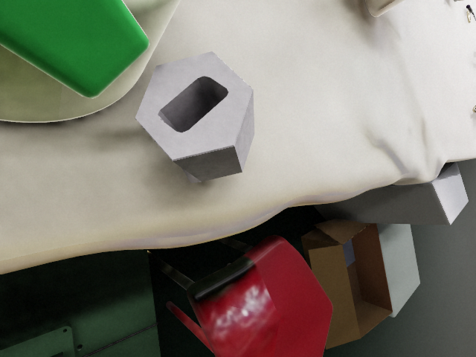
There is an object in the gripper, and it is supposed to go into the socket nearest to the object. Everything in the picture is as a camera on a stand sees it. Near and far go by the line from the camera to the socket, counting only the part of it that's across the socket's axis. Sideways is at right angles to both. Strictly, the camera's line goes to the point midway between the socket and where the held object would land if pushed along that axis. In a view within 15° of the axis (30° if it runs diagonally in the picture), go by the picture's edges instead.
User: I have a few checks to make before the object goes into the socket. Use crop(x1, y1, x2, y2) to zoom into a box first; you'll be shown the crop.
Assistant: crop(0, 0, 290, 290)
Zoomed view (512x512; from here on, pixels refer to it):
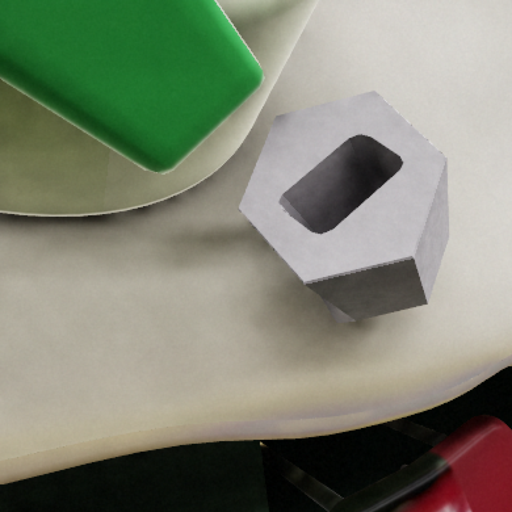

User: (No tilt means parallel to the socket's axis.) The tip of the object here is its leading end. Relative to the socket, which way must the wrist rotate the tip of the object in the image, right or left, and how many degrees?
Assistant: Left, 4.1 degrees

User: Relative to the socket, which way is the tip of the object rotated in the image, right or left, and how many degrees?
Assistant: Right, 4.1 degrees

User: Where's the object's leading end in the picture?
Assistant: (197, 115)

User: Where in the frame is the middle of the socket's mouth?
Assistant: (340, 182)

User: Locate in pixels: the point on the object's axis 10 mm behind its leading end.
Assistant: (139, 62)

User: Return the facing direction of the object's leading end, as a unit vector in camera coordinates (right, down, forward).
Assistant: [0.15, 0.15, 0.98]

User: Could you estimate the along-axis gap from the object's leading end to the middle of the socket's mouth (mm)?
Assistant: 28.0

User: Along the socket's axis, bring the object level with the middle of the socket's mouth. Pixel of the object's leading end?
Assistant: (279, 203)

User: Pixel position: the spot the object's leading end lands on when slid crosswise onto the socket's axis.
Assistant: (286, 83)
